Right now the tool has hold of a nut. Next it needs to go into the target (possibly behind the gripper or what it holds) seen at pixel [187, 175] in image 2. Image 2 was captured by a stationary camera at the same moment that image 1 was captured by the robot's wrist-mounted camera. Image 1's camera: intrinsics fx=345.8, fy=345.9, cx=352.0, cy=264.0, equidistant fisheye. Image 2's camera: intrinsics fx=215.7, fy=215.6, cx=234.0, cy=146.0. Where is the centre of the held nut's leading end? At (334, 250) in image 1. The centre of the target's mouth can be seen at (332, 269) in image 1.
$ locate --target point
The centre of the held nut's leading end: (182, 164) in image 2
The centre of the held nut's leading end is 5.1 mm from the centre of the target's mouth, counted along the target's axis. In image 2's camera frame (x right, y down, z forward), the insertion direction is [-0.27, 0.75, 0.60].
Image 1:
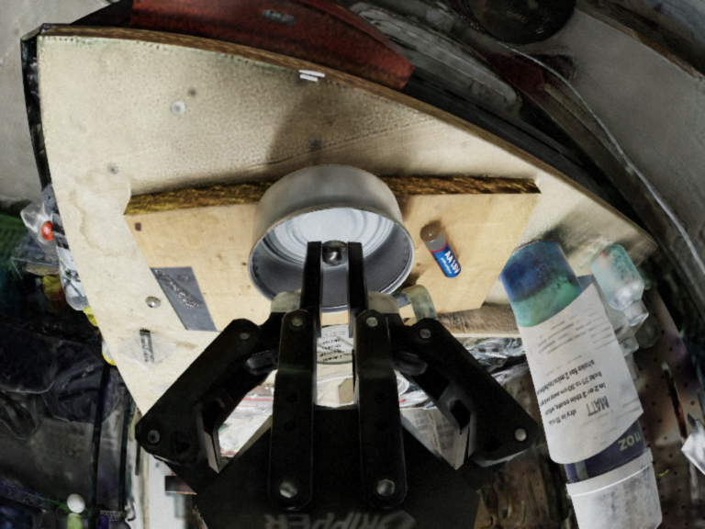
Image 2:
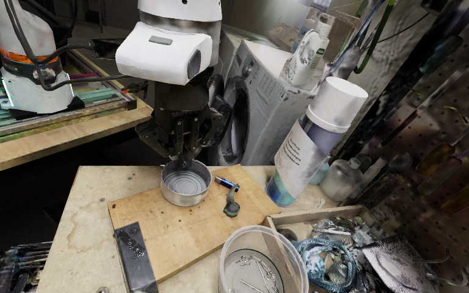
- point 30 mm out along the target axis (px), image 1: (339, 321)
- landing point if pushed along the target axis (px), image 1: (333, 242)
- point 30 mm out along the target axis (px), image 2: (189, 162)
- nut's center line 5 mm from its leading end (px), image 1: (334, 259)
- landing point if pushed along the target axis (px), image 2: (182, 166)

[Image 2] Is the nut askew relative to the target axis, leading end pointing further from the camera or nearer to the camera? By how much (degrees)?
further, 2°

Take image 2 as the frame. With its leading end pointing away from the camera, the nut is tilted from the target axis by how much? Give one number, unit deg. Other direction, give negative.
2

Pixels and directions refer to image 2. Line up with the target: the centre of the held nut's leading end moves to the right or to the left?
right
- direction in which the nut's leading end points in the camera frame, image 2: [-0.17, 0.74, 0.65]

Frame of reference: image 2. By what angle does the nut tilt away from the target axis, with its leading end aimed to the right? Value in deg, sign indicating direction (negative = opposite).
6

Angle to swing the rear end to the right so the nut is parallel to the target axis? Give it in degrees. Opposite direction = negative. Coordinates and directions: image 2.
6

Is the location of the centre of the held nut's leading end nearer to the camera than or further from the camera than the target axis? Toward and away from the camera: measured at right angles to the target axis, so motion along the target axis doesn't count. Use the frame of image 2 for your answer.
further

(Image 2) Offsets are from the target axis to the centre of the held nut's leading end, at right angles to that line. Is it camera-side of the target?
No.
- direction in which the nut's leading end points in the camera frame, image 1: [-0.03, -0.77, 0.64]

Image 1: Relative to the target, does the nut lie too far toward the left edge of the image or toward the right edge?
It lies too far toward the right edge.

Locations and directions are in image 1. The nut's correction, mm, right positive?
-2.2 mm
